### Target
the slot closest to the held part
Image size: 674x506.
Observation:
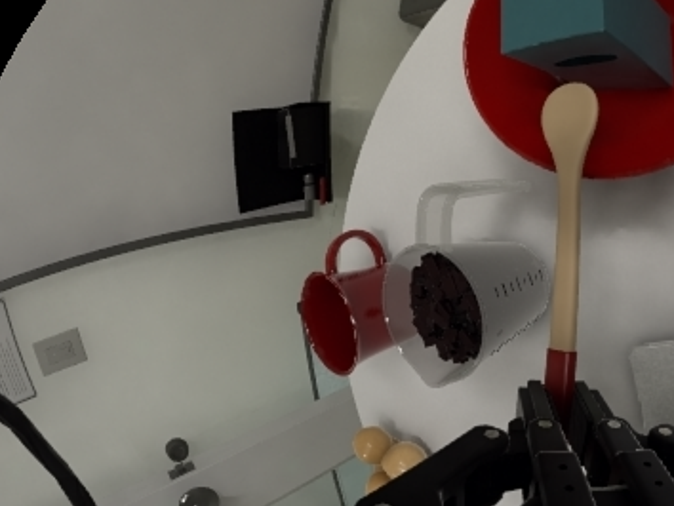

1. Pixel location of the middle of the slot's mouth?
[584, 60]

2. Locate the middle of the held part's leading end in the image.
[568, 85]

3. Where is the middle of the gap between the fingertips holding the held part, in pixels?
[554, 402]

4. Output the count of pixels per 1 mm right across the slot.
2.1

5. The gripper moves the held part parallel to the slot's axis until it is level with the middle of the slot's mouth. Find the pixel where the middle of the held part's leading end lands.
[567, 56]

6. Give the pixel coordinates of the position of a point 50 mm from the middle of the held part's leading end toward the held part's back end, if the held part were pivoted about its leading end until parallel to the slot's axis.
[566, 190]

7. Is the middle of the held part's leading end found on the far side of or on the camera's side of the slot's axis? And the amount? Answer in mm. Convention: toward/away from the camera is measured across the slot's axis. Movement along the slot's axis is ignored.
Hard to tell from this view: probably between 8.0 mm to the camera's side and 4.0 mm to the far side. A closer look or another angle would help.

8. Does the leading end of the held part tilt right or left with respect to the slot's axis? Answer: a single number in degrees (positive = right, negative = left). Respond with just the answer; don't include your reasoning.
-1.9

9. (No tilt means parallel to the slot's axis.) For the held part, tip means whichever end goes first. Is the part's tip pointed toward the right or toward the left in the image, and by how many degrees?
Toward the left, 1.9°

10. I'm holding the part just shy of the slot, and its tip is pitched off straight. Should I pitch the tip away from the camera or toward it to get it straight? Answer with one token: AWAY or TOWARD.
TOWARD

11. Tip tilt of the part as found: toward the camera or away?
As found, the tip is tilted 12.6° away from the camera.
